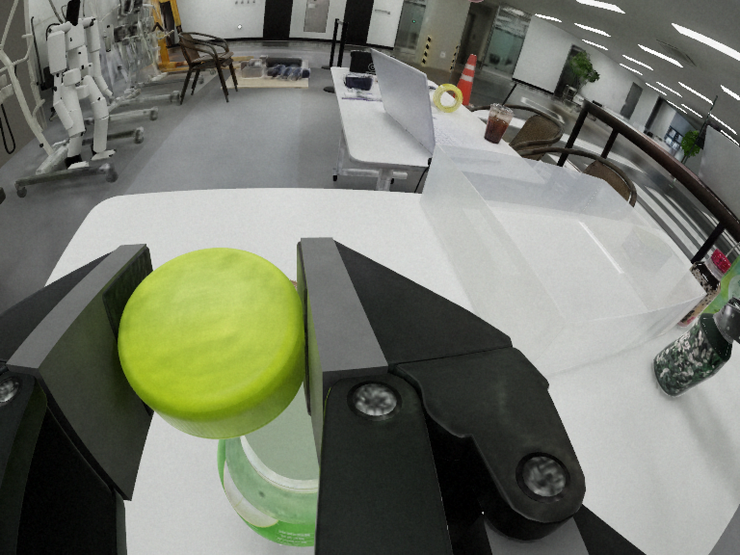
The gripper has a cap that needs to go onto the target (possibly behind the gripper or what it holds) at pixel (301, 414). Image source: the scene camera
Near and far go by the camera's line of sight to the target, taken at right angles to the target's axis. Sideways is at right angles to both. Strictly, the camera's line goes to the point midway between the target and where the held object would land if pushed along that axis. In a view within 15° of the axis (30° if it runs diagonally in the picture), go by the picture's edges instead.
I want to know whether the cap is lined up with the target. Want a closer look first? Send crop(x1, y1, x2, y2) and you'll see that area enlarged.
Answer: crop(60, 120, 460, 520)
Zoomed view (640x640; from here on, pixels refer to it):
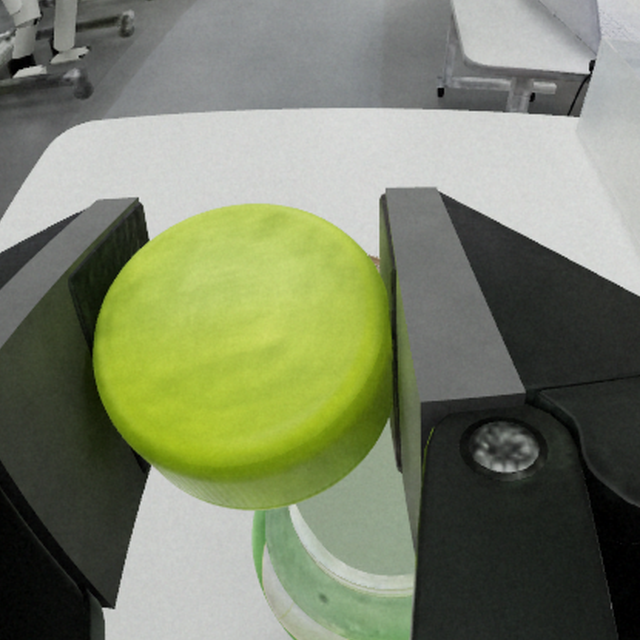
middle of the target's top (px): (386, 470)
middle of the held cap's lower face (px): (256, 371)
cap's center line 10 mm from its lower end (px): (233, 320)
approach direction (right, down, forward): [-0.16, 0.68, 0.71]
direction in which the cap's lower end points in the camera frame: [-0.16, 0.66, 0.74]
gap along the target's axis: 18.0 mm
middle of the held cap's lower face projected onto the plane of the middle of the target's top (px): (286, 436)
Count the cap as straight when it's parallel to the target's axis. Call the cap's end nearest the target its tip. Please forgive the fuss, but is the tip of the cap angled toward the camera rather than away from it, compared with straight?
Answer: No
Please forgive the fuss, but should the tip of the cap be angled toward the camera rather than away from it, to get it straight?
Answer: Yes
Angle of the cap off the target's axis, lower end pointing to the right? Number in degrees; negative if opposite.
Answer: 1
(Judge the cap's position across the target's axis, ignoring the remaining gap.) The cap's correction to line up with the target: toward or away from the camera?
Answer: Toward
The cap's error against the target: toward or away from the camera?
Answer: Away
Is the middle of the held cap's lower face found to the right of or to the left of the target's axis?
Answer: left
